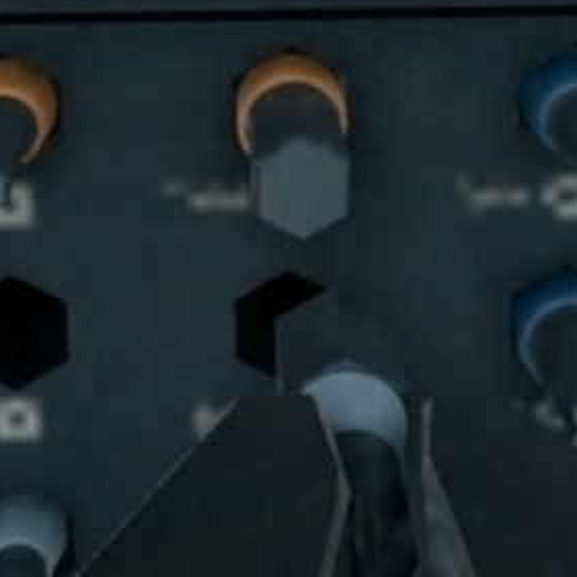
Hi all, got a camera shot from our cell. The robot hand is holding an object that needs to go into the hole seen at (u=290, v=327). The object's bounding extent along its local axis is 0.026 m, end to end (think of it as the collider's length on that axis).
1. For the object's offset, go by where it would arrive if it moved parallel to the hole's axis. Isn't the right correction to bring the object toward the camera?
No
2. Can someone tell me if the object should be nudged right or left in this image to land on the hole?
It should be nudged left.
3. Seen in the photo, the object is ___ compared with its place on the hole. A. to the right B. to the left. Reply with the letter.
A
